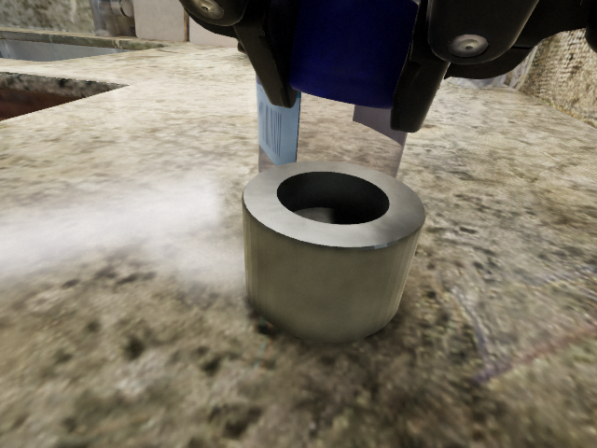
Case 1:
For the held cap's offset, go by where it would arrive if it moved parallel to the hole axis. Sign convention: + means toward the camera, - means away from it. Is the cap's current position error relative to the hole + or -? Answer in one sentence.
The error is -.
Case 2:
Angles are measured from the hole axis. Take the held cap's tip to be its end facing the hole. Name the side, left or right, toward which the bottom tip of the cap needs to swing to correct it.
right
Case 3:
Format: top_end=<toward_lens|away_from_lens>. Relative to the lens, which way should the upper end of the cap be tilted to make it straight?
top_end=toward_lens
